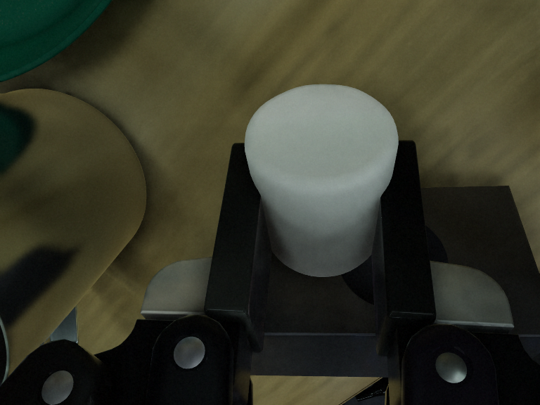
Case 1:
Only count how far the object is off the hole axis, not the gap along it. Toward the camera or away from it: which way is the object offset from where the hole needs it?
Toward
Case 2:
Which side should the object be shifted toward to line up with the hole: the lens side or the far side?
the far side
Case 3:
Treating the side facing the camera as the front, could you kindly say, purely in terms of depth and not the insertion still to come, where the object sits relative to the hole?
In front of it
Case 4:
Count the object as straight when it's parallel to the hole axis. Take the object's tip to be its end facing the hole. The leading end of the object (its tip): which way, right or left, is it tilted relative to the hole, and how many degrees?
Right, 1.9°
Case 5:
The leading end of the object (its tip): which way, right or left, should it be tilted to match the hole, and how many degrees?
Left, 1.9°
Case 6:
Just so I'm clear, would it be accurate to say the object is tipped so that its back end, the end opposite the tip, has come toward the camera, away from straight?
No
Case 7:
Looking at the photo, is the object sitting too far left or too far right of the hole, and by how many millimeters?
Too far left, 18.1 mm
